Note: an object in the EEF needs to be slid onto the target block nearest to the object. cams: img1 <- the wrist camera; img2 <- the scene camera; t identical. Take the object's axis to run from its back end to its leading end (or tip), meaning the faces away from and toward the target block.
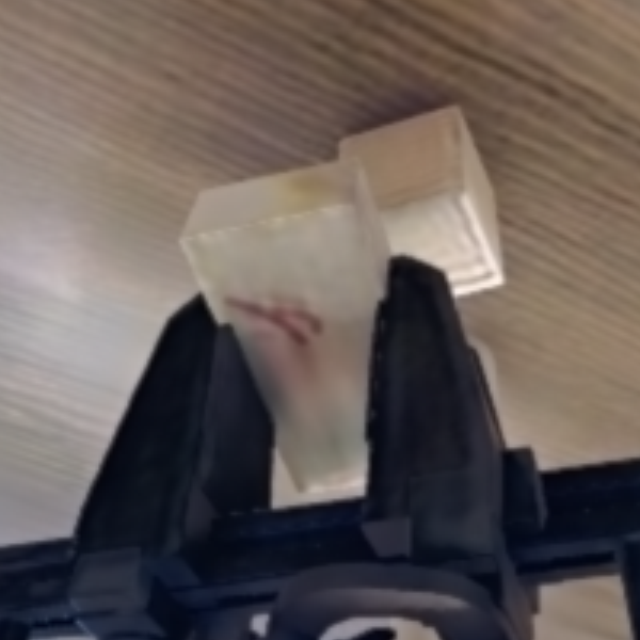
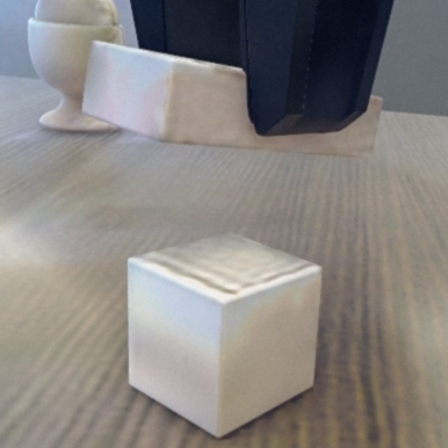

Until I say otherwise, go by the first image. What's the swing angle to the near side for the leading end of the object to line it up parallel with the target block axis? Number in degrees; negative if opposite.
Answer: +8.1
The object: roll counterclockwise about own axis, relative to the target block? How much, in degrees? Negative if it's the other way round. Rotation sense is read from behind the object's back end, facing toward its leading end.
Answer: -5.0
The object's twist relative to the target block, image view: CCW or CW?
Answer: CW
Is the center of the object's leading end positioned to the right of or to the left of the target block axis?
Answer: Left
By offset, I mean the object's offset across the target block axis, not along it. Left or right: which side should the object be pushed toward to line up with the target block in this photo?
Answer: right
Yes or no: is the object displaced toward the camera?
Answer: Yes
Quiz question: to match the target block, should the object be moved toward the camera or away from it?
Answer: Away from it
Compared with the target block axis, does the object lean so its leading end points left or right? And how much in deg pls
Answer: Right, 2.2°
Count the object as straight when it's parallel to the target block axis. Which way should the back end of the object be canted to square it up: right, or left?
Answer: It should be canted right.
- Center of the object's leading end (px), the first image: [330, 307]
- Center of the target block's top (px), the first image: [420, 256]
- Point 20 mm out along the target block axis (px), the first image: [421, 331]
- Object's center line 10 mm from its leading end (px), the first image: [324, 344]
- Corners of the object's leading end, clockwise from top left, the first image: [199, 189], [359, 154], [447, 411], [307, 433]
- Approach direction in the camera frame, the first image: [0.04, -0.59, 0.80]
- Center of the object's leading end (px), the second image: [239, 138]
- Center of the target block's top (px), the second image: [227, 261]
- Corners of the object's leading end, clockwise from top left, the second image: [79, 114], [292, 135], [372, 159], [160, 143]
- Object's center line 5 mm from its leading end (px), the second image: [243, 116]
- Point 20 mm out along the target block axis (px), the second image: [231, 167]
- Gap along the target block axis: 21.9 mm
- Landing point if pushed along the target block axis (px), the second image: [235, 232]
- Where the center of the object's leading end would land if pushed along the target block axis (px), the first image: [338, 224]
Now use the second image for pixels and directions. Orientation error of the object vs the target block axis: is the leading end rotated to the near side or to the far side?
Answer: Near side
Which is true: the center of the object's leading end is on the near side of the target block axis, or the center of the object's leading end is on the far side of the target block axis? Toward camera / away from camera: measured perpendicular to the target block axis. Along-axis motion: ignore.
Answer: Far side
